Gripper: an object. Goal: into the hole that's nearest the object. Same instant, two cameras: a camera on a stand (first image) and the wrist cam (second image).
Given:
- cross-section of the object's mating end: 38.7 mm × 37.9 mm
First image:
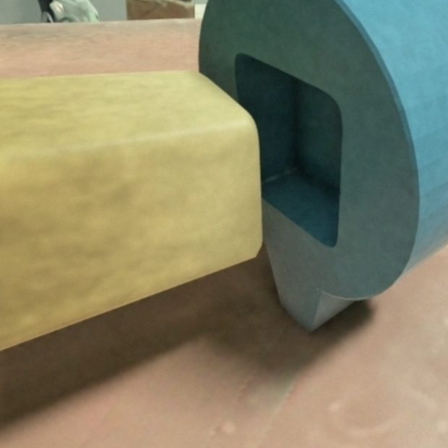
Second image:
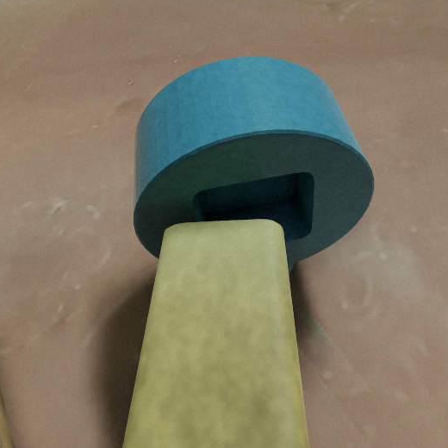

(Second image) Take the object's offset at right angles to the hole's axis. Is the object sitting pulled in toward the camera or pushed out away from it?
Pushed out away from the camera, 4.5 mm.
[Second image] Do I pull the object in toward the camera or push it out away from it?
Pull it in toward the camera, 4.5 mm.
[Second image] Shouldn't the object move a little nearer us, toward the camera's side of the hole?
Yes
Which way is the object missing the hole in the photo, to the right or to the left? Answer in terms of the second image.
It's missing it to the left.
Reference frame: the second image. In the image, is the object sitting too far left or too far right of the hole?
Left
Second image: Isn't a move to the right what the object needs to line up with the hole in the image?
Yes
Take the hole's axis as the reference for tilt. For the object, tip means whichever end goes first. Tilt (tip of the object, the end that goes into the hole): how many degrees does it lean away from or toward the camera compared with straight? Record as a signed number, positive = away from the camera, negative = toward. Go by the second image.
4°
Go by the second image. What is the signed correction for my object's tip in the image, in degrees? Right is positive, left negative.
-9°
